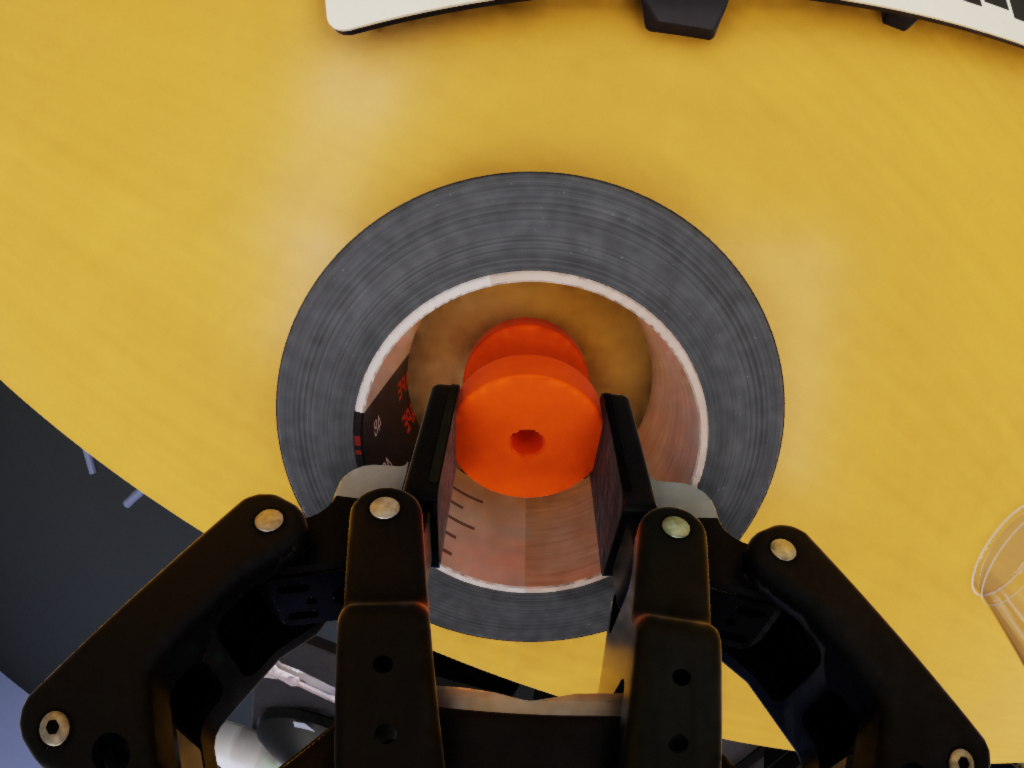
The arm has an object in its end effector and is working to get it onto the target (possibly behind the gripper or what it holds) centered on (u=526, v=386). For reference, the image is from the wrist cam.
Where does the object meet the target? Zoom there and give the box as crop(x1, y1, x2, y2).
crop(390, 240, 650, 500)
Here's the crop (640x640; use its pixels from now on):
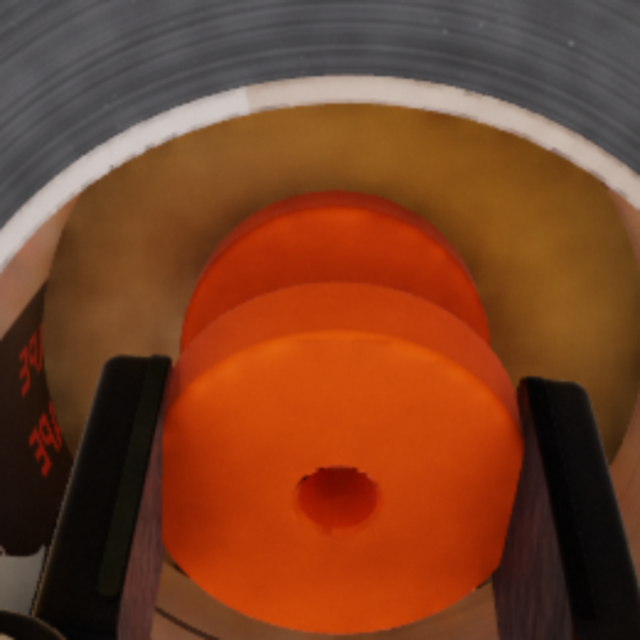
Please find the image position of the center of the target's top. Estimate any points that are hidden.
(335, 360)
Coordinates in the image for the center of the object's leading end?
(338, 437)
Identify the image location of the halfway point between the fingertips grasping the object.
(338, 447)
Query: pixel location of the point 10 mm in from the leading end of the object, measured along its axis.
(337, 501)
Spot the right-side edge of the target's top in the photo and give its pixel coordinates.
(492, 360)
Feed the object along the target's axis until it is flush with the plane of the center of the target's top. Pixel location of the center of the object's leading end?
(338, 361)
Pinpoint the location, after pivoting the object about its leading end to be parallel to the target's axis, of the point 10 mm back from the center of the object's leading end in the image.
(338, 479)
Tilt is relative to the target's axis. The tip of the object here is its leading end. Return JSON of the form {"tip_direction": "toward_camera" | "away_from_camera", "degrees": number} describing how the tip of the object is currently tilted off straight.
{"tip_direction": "toward_camera", "degrees": 13.6}
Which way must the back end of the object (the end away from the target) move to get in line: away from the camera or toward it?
Toward it
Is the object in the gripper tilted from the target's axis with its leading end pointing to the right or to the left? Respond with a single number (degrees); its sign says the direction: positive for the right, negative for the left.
0.4
